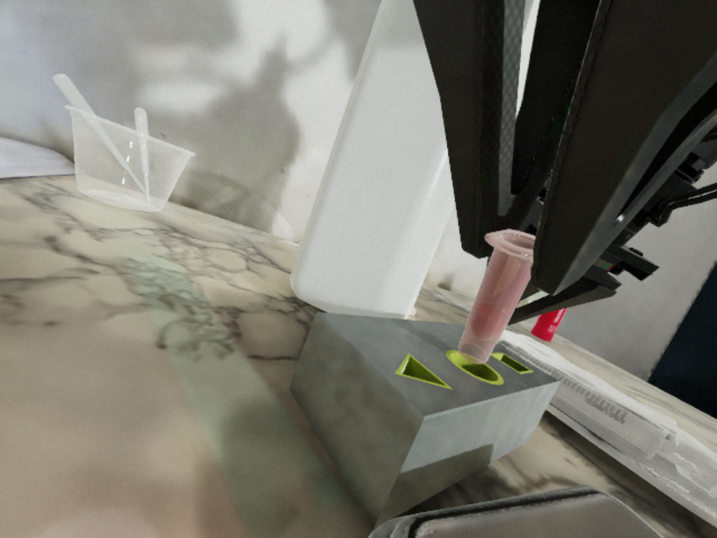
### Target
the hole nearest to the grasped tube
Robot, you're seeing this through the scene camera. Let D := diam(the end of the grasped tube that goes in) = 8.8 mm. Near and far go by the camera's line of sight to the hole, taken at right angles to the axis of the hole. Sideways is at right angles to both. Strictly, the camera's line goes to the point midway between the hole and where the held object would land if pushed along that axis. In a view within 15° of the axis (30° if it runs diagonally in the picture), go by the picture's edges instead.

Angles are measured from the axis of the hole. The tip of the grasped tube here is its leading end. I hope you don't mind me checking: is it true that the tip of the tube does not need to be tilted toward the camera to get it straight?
No

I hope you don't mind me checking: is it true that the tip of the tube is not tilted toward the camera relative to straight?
Yes

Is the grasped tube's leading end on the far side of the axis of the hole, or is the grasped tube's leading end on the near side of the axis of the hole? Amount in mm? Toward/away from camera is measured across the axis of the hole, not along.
far side, 1 mm
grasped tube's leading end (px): [472, 352]
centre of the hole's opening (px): [473, 366]
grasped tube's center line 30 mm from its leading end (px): [517, 251]
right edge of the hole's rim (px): [498, 379]
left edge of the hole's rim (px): [451, 353]
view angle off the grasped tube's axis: 53°
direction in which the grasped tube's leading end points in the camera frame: [-0.14, 0.87, 0.47]
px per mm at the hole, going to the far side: 1.1
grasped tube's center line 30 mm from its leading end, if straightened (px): [522, 247]
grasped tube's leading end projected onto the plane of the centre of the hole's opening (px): [468, 361]
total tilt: 22°
